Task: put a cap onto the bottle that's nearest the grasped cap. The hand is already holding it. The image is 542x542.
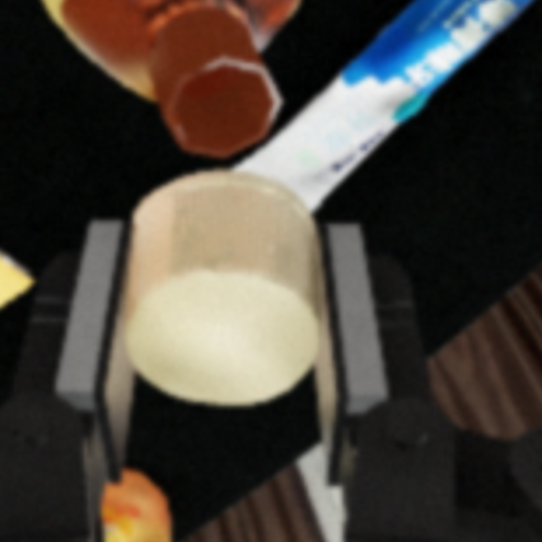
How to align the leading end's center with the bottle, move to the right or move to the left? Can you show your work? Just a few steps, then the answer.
Leading end at (223, 237), bottle at (223, 109)
Gap along the axis ≈ 37.1 mm
Pushed straight on, it lands at (182, 117)
Its miss has a component of 40.6 px to the left
Scale that way ≈ 4.96 px/mm
Offset = 40.6 / 4.96 = 8.2 mm
So: Right

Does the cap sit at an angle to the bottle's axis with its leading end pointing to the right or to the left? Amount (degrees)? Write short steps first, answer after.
Leading end at (223, 237)
20 mm back along its center line: (221, 320)
If it were straight, that would be at (253, 321)
The difference has a component of 28.7 px to the left
At about 6.52 px/mm, that's 28.7 / 6.52 = 4.4 mm
Its back end leans asin(4.4 / 20) = 13° that way, so its leading end points to the right
So: Right, 13°
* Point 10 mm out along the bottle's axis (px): (234, 137)
